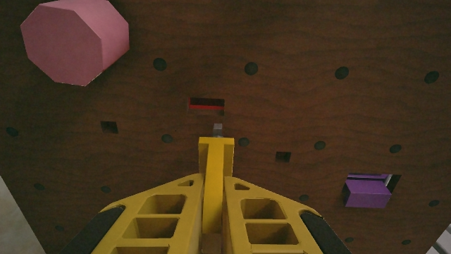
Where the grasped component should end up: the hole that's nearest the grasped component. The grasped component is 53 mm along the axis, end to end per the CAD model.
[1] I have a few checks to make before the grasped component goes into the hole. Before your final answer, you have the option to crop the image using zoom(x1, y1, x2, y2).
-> zoom(90, 44, 300, 254)
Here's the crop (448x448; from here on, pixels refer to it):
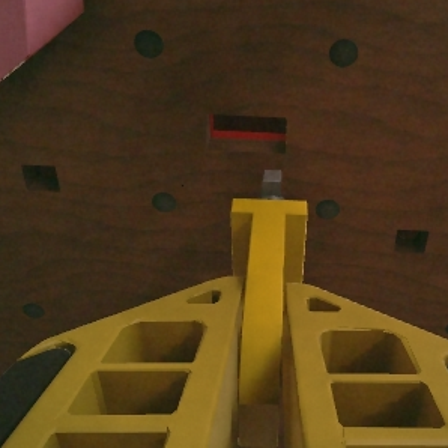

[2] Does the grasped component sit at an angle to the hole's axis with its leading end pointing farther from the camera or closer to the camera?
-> Closer

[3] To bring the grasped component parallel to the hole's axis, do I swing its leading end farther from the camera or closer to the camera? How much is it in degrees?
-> 4 degrees farther

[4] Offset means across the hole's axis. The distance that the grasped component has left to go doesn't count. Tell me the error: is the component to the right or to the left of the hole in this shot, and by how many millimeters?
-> To the right, 7 millimeters

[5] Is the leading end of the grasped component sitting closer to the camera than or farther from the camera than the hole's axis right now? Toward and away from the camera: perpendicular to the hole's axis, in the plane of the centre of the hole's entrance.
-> Farther

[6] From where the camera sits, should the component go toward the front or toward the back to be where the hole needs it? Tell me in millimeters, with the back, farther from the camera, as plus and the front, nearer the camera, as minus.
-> -10 mm
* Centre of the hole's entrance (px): (246, 134)
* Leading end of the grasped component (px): (271, 198)
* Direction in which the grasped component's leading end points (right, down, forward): [0.01, -0.60, 0.80]
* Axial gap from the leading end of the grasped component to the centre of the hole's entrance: 9 mm
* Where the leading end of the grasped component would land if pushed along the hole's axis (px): (273, 175)
